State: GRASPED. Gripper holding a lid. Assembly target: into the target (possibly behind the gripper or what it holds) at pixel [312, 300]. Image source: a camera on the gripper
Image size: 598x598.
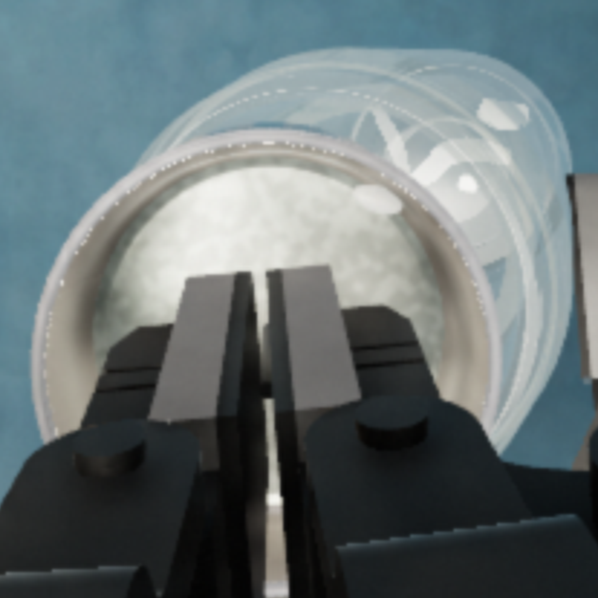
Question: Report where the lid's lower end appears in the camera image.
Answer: (270, 308)

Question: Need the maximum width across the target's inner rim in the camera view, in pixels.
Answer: 415

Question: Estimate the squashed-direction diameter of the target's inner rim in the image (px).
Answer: 387

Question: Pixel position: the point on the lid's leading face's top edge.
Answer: (270, 121)

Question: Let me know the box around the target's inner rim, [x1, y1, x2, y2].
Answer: [121, 98, 517, 505]

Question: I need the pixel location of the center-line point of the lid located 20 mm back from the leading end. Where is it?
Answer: (268, 359)

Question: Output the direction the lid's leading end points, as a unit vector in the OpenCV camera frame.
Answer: [-0.03, -0.02, 1.00]

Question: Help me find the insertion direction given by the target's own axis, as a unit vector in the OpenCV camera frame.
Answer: [0.21, 0.02, 0.98]

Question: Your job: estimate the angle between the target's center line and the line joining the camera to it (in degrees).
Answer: 17.9

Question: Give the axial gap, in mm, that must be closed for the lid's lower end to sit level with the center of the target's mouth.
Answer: 8.2 mm

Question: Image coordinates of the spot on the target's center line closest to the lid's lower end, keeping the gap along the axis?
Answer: (298, 315)

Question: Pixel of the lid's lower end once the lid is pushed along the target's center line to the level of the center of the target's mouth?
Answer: (285, 294)

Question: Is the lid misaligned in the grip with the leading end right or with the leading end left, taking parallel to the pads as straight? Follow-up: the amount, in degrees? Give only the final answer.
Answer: 0.2° right

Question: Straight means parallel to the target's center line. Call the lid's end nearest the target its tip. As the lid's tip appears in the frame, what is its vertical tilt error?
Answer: Tip tilted up

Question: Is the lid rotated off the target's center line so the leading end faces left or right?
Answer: Left

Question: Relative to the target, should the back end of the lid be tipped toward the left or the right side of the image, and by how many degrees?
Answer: Toward the left side, 14.2 degrees

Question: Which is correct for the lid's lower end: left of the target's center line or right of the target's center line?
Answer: Left
